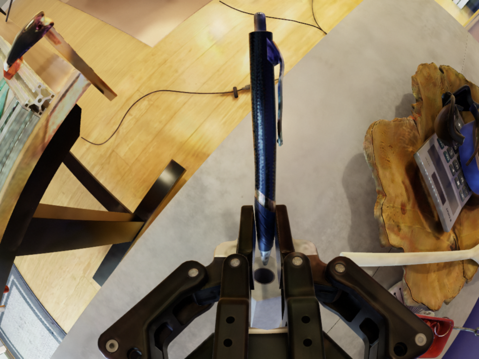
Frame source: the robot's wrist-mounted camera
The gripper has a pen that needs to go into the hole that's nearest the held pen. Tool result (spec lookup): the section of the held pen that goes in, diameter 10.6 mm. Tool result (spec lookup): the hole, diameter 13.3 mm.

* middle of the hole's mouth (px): (263, 275)
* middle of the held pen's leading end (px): (265, 264)
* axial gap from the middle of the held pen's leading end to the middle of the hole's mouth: 0.42 cm
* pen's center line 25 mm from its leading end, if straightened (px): (269, 234)
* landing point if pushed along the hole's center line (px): (264, 268)
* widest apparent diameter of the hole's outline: 21 px
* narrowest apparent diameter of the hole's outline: 15 px

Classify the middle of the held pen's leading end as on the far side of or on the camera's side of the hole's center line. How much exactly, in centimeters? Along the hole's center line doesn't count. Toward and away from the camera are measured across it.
0.70 cm to the far side
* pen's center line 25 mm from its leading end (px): (265, 234)
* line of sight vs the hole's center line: 43°

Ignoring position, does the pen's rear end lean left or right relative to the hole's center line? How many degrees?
6° left

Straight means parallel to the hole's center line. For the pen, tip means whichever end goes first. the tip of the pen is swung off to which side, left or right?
right
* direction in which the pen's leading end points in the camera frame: [0.05, 0.91, 0.41]
